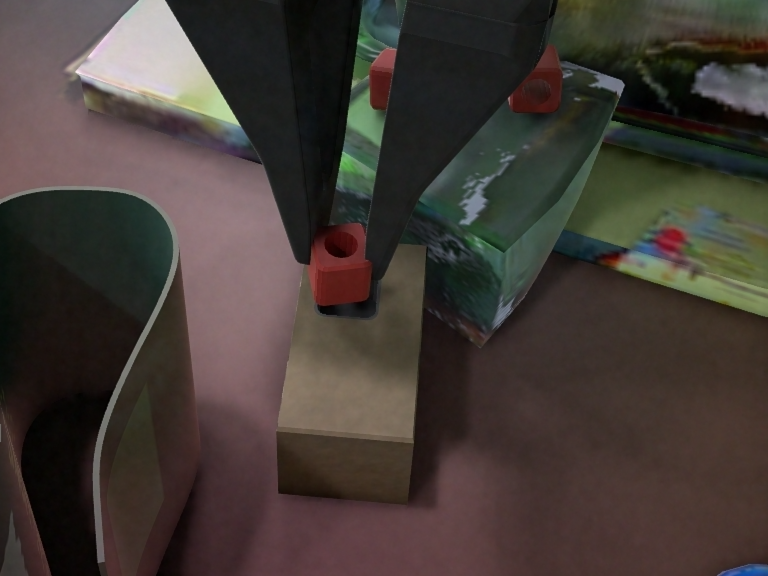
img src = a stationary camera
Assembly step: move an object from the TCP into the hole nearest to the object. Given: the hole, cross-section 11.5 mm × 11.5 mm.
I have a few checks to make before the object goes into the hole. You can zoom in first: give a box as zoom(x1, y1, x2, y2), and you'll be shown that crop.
zoom(220, 210, 390, 380)
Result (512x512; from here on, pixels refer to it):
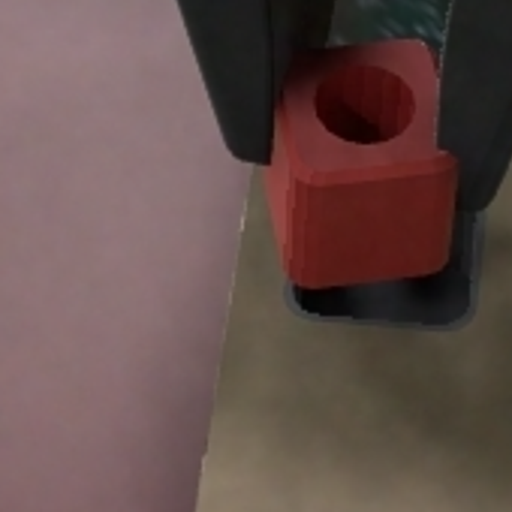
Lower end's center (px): (355, 221)
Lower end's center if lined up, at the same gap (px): (388, 204)
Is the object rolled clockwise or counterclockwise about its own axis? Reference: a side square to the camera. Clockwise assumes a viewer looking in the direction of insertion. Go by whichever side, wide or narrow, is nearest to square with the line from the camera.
Counterclockwise
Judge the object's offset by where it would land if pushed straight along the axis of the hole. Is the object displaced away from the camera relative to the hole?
No
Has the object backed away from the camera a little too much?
No
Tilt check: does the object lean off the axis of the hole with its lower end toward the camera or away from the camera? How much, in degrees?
Away, 5.1°
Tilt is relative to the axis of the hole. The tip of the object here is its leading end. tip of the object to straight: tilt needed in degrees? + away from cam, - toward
-5.1°
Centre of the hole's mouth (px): (386, 254)
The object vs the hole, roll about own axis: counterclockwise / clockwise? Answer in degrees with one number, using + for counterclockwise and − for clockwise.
16.5
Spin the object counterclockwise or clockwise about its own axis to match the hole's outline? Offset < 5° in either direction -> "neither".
Clockwise
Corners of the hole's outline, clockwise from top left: (308, 183), (480, 197), (466, 327), (289, 312)
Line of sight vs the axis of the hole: 42.0°
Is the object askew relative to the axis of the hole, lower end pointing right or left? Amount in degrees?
Left, 1.9°
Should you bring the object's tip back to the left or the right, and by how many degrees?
The right, 1.9°
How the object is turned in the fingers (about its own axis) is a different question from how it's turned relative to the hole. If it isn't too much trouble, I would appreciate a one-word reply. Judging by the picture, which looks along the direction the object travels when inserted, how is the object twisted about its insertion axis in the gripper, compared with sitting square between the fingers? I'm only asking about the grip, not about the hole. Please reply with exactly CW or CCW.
CCW
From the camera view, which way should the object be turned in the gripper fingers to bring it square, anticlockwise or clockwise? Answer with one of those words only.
clockwise
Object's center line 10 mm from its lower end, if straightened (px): (358, 113)
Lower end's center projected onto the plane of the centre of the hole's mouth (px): (354, 270)
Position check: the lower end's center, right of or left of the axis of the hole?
Left
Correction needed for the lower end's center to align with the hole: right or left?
Right
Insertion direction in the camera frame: [-0.04, 0.67, 0.74]
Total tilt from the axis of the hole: 5.5°
